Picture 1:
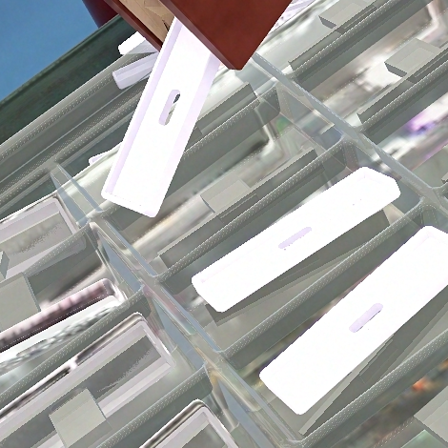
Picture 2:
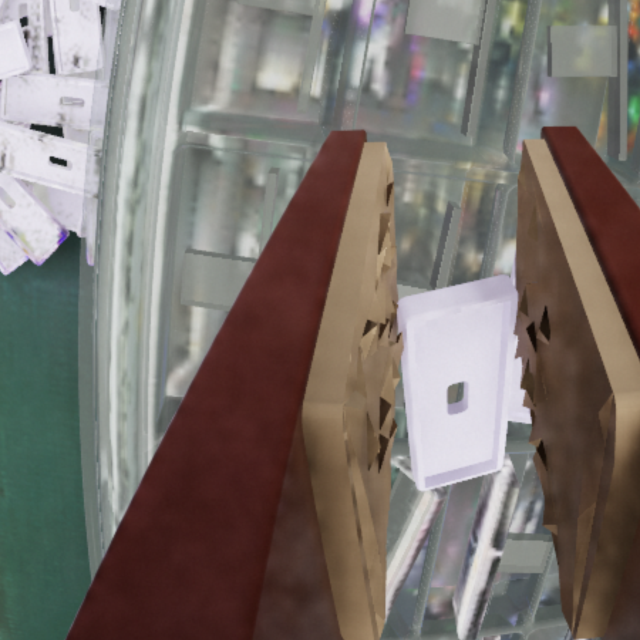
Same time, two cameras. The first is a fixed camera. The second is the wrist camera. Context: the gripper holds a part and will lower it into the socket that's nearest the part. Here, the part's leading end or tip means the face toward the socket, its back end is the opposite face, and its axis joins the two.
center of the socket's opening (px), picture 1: (219, 177)
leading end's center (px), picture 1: (175, 110)
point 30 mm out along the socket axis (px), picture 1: (150, 53)
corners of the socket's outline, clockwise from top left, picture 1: (102, 217), (280, 85), (343, 135), (153, 277)
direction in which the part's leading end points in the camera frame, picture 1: [0.64, 0.26, 0.72]
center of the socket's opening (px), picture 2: (402, 318)
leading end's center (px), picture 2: (453, 388)
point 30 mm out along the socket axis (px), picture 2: (475, 424)
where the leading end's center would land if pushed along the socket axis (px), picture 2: (412, 327)
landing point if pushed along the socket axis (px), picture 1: (218, 185)

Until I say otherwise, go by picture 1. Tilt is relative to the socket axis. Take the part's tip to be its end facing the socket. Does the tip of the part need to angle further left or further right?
Further left

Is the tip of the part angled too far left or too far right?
Too far right

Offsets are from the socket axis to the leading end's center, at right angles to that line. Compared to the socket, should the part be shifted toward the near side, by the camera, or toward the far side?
Toward the far side, 2 mm.

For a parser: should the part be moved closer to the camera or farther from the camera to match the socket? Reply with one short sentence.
It should be moved farther from the camera.

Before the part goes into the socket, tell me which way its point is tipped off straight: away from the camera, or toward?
Away

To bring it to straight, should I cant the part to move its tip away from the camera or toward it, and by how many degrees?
Tip toward the camera, 10.7°

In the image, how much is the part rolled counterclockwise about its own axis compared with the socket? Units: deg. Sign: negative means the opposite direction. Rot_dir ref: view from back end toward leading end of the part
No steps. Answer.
18.3

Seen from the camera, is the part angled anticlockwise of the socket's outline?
Yes
